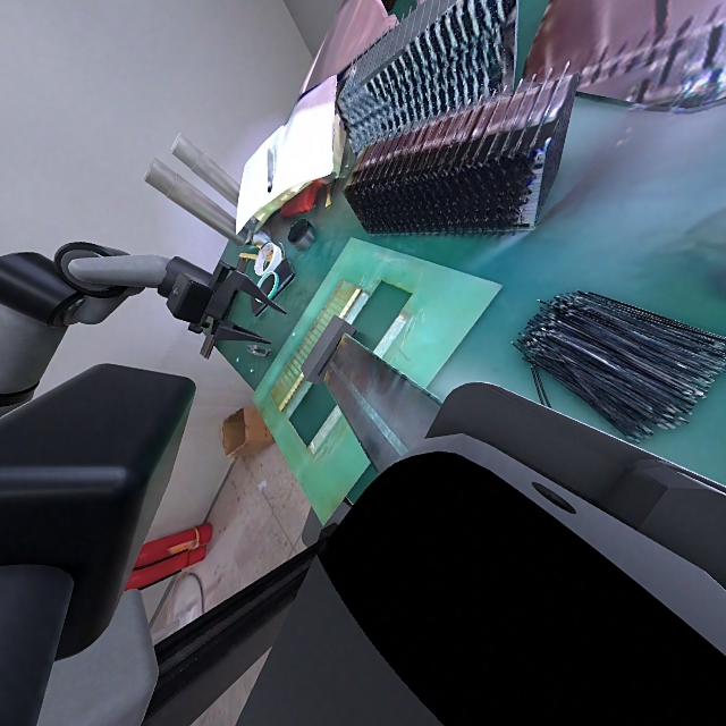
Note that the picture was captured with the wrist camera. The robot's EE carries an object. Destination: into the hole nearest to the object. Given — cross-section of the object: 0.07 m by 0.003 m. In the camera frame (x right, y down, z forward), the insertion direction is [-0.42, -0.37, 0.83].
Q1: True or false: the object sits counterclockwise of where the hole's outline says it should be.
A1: True.
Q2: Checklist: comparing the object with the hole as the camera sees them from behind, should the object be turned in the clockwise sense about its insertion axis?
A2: Yes
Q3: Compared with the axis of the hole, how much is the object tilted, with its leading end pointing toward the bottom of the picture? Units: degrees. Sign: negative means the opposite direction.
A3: 1
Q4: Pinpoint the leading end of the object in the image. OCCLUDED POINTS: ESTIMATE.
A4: (334, 357)
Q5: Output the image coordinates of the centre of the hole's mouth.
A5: (331, 354)
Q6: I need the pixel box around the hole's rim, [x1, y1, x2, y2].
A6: [316, 332, 346, 376]
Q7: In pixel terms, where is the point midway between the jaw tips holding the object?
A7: (502, 530)
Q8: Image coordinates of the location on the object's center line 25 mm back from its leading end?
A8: (340, 363)
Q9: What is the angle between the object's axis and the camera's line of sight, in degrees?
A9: 25
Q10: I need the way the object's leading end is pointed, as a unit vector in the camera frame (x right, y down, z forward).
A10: [-0.40, -0.35, 0.85]
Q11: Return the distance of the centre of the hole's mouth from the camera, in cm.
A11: 29.6 cm
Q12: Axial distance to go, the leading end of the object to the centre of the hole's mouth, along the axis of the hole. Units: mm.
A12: Can't tell exactly at this size: about 4 to 35 mm. A closer look would help.
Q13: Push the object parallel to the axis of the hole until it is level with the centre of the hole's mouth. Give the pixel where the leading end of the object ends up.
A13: (331, 353)
